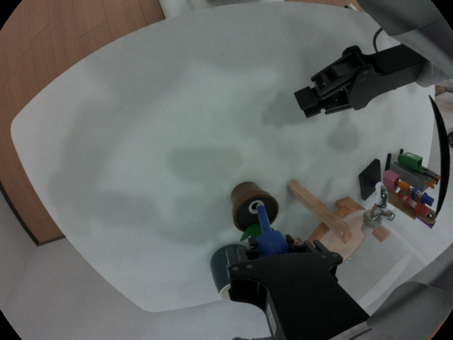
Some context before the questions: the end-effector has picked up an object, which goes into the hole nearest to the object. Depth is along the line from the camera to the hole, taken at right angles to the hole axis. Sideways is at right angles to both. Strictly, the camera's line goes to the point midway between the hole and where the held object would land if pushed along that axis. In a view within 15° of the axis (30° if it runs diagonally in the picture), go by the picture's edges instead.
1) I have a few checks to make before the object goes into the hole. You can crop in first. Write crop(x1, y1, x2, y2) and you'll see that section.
crop(220, 160, 320, 260)
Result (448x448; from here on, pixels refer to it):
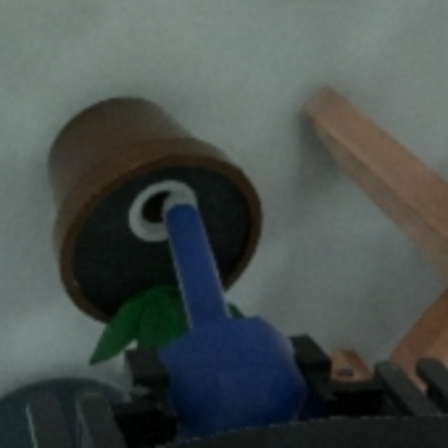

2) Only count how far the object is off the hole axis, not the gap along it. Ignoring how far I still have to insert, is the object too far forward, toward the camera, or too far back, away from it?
It's too far forward.

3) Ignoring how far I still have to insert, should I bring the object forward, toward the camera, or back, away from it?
I should bring it back.

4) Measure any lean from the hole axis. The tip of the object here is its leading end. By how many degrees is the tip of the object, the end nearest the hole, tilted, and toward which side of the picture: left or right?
9.9° to the right

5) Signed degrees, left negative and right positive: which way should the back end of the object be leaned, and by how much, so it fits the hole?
+9.9°
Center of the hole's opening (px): (162, 211)
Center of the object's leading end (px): (177, 203)
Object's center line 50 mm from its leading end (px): (209, 319)
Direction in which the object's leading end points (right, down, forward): [-0.02, -0.43, 0.90]
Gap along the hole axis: 3 mm
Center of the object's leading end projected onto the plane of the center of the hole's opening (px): (174, 197)
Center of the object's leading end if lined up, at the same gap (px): (166, 217)
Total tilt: 10.2°
